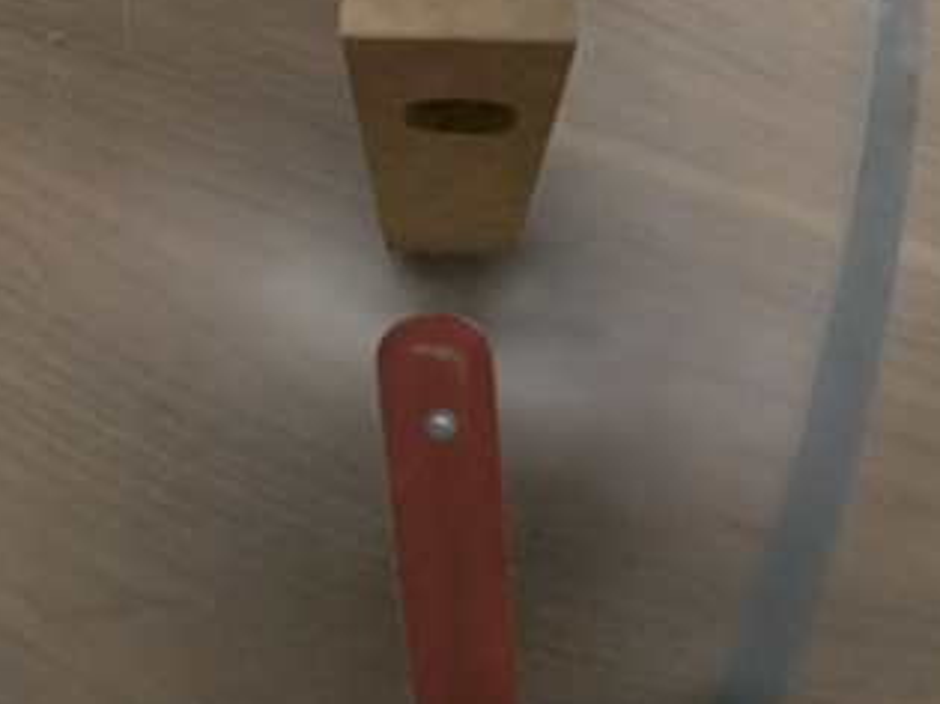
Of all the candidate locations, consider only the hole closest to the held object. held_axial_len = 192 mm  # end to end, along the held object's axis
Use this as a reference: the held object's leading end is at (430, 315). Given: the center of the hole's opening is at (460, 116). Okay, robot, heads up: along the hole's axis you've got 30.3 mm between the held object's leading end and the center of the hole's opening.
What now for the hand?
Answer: Tilt the held object's tail end 6° left, pivoting on its leading end. Shift the held object 3.7 mm right and 5.8 mm to the near side. Then slide it straight in.

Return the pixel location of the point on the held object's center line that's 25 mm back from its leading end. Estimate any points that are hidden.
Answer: (444, 482)

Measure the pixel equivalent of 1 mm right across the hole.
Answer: 6.4

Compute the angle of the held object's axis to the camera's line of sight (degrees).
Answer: 79°

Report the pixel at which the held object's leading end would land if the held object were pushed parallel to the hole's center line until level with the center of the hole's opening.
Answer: (437, 132)

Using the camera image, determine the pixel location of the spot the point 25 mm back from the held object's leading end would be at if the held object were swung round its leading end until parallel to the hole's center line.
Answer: (425, 483)

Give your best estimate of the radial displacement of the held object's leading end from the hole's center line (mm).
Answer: 6.9 mm
